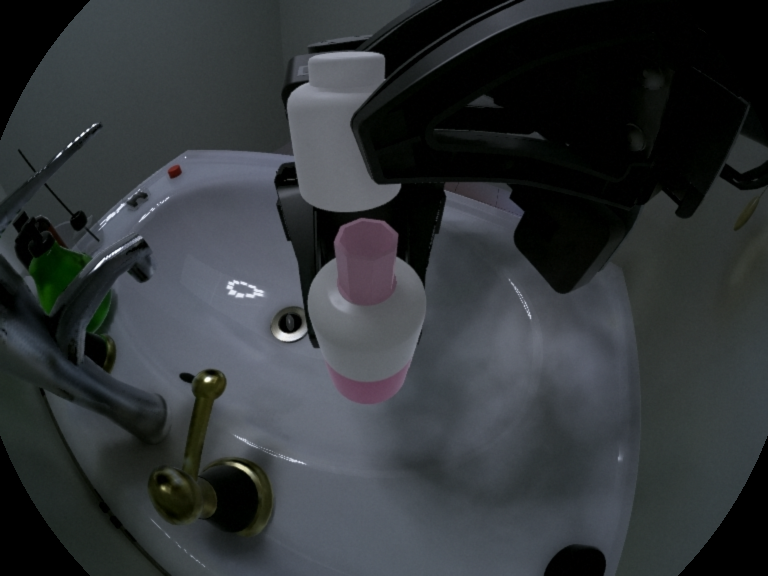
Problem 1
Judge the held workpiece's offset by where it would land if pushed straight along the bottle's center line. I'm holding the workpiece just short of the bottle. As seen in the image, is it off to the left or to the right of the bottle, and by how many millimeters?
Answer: To the left, 4.1 mm

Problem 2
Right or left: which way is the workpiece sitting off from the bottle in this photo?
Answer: left

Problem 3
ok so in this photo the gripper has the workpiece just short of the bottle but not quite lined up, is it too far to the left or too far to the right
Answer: too far to the left

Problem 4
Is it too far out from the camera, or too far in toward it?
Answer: Too far in toward the camera, 2.0 mm.
